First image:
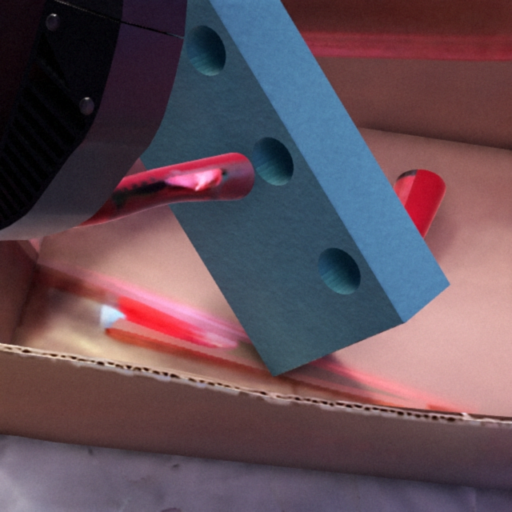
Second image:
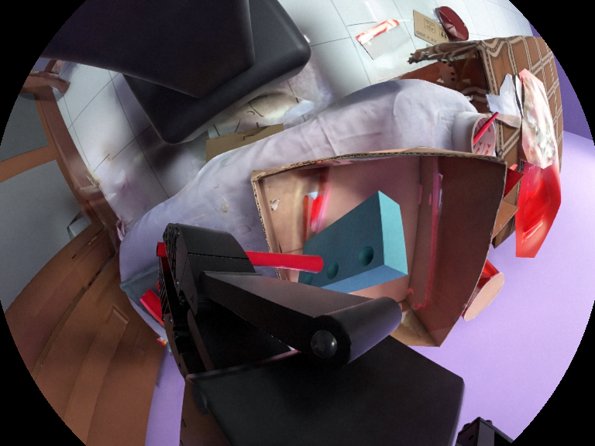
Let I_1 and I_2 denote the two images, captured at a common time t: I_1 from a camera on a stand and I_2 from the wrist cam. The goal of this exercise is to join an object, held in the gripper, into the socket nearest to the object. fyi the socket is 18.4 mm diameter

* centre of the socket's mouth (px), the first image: (272, 161)
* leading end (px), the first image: (234, 176)
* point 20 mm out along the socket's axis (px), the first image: (237, 181)
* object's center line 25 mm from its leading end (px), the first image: (197, 181)
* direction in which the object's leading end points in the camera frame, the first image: [0.46, -0.12, 0.88]
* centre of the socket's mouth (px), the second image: (332, 270)
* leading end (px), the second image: (316, 264)
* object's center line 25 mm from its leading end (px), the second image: (296, 263)
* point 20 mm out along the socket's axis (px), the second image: (316, 264)
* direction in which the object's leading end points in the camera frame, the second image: [0.76, 0.17, 0.62]
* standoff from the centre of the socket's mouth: 2.04 cm
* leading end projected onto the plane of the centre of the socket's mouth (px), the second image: (333, 270)
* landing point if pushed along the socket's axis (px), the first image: (270, 155)
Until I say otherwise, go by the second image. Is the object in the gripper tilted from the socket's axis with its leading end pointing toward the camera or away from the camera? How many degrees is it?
away, 18°
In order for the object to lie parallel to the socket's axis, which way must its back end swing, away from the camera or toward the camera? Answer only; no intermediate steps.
away
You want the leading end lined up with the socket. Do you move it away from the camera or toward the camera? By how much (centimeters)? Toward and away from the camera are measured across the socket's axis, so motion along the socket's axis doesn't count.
away, 0.21 cm
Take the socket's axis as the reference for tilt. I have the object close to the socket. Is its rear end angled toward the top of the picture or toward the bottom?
Bottom
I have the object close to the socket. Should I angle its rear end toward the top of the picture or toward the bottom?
Top
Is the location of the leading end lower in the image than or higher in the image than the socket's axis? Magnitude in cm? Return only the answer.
higher, 0.05 cm
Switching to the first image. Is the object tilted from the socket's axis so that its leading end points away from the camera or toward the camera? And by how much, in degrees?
away, 19°
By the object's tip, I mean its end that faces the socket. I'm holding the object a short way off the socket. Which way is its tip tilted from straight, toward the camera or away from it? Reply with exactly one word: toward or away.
away
